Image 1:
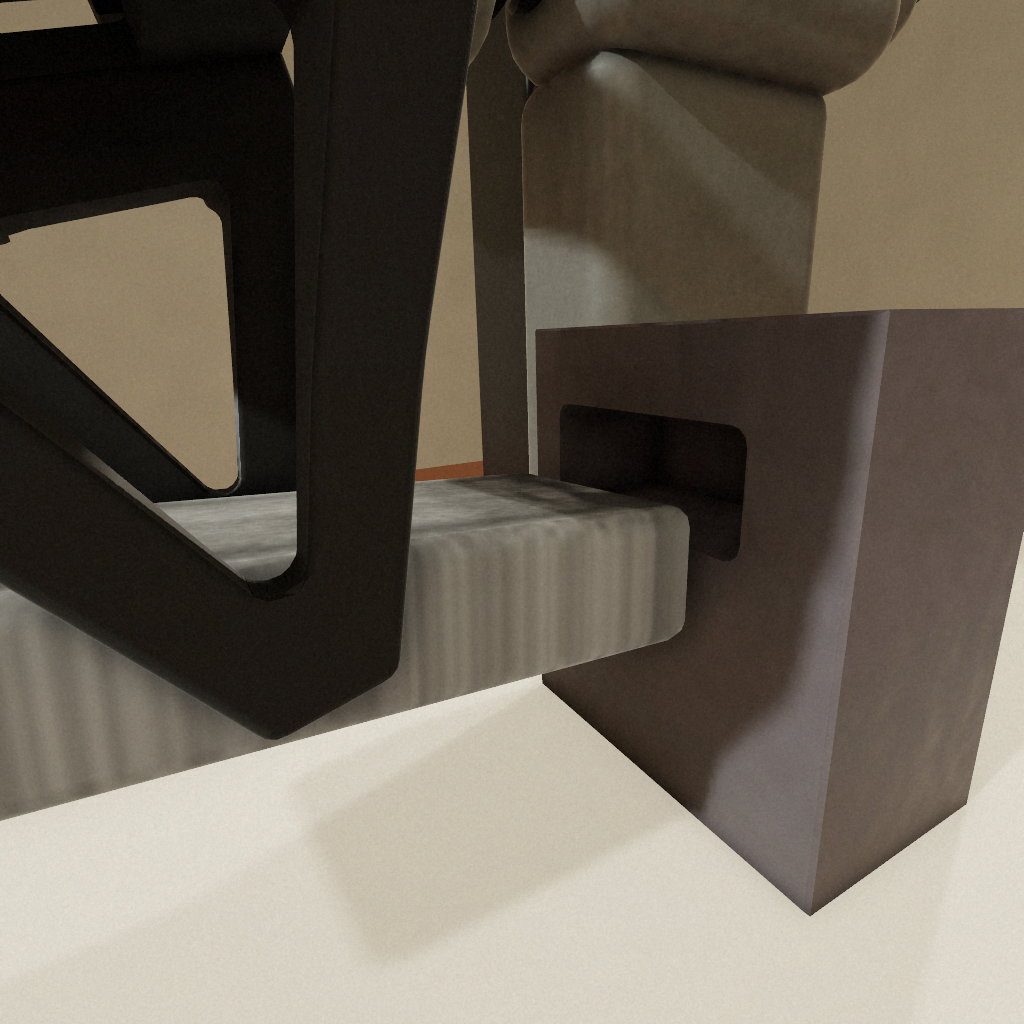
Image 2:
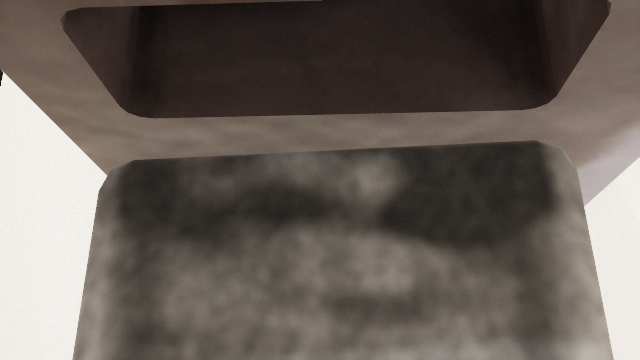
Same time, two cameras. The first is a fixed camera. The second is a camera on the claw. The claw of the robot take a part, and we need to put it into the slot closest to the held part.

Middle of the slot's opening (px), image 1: (634, 471)
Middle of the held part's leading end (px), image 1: (597, 540)
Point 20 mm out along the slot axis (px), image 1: (537, 487)
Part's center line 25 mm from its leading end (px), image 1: (469, 560)
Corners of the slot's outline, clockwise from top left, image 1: (559, 402), (748, 427), (738, 567), (560, 500)
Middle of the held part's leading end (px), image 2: (335, 181)
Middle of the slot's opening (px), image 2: (333, 66)
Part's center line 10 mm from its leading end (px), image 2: (337, 269)
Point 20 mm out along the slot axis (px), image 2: (335, 266)
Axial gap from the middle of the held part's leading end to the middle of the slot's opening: 7.8 mm
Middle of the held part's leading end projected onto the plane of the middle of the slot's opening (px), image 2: (334, 118)
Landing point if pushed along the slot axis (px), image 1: (632, 533)

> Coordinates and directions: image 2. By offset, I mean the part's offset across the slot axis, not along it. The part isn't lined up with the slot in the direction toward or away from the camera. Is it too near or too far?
Too far

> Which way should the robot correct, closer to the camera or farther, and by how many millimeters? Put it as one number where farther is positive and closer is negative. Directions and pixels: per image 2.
-11.5 mm

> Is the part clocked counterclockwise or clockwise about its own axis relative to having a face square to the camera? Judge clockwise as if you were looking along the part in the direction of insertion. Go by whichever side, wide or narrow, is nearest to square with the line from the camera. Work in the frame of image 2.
Counterclockwise

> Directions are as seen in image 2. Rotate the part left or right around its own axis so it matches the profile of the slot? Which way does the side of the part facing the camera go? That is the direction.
Right

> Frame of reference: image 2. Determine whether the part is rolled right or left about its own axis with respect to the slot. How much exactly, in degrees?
Left, 3.2 deg

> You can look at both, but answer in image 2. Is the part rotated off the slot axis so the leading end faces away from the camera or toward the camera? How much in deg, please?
Away, 3.4 deg

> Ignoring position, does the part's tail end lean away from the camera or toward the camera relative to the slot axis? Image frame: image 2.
Toward
